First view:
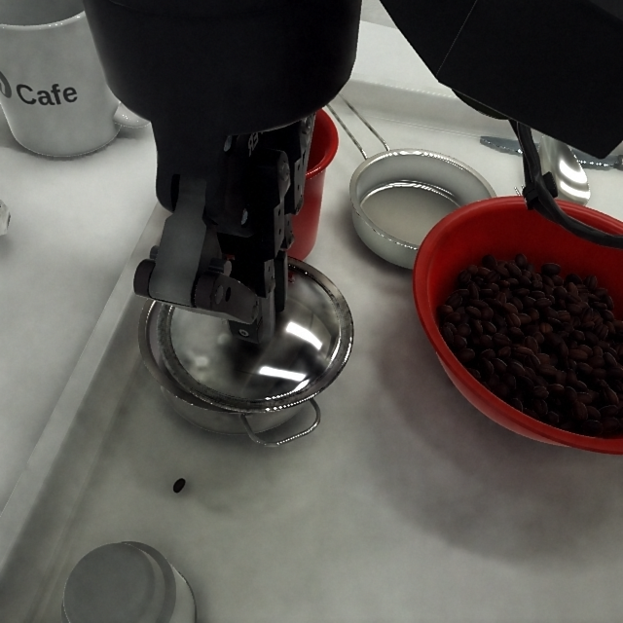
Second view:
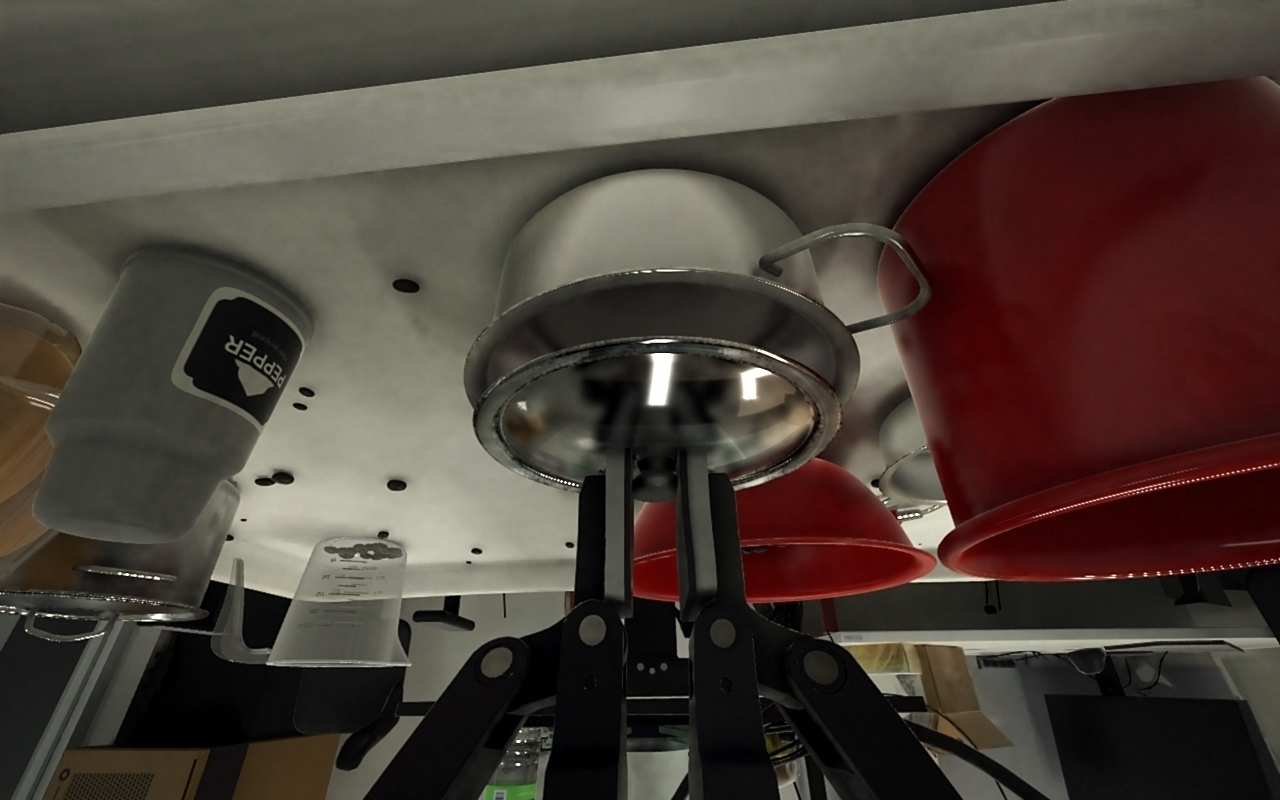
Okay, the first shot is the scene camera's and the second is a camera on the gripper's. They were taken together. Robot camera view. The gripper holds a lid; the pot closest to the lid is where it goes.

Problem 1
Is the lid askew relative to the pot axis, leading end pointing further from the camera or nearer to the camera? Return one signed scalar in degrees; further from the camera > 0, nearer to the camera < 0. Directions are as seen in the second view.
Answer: -1

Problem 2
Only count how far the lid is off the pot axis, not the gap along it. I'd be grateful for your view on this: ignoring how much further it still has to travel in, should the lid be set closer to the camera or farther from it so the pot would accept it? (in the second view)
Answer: closer

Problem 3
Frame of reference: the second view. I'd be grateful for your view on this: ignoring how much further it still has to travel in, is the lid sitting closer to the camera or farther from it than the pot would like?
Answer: farther

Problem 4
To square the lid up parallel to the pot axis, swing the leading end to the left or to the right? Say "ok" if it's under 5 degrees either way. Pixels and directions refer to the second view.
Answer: ok
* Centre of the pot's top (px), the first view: (239, 324)
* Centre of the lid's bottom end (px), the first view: (256, 326)
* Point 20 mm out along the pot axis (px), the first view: (238, 299)
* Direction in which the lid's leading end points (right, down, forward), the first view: [-0.10, 0.60, 0.80]
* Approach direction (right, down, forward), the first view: [-0.09, 0.60, 0.80]
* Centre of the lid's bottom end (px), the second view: (655, 435)
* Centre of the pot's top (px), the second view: (660, 405)
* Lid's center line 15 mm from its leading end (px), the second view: (656, 487)
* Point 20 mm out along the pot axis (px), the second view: (662, 476)
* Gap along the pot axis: 4 mm
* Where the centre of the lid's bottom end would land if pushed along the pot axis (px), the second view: (655, 421)
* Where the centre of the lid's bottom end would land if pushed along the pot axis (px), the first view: (256, 330)

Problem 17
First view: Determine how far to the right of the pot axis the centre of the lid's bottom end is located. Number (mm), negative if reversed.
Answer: 9
